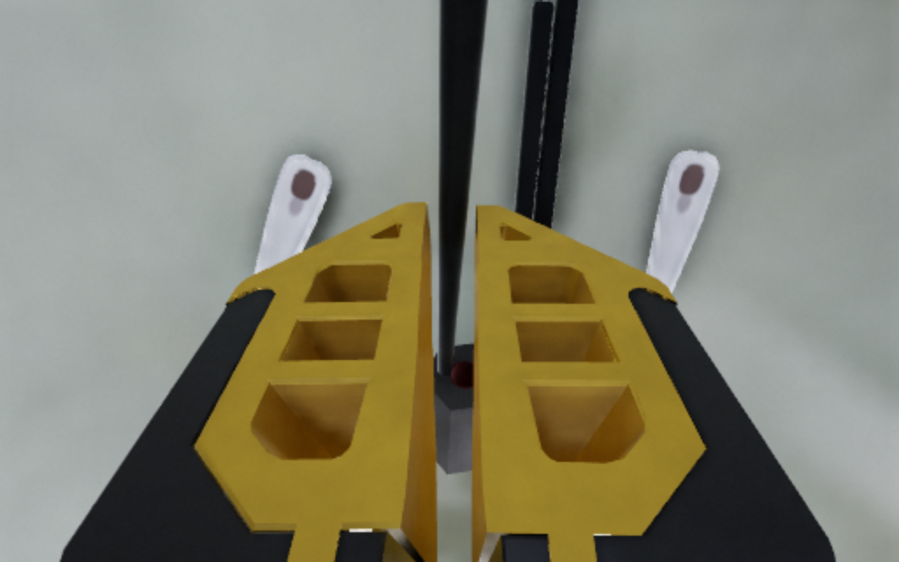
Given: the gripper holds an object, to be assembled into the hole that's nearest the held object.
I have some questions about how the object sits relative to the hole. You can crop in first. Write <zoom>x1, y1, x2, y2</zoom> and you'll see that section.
<zoom>390, 270, 570, 450</zoom>
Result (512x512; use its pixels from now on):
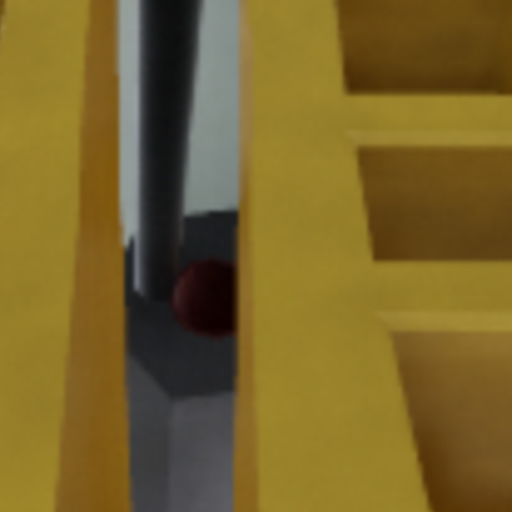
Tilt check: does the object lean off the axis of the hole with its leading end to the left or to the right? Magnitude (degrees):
1° left
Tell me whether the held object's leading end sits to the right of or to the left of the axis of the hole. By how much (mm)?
6 mm left
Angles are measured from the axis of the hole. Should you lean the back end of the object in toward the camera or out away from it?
away
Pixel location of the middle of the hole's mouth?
[215, 297]
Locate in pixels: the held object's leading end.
[156, 287]
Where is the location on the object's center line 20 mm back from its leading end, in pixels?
[161, 188]
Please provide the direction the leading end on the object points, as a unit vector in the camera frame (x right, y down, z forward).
[-0.03, 0.60, 0.80]
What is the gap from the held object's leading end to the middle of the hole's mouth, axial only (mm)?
1
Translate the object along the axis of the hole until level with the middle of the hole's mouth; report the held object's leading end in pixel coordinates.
[155, 295]
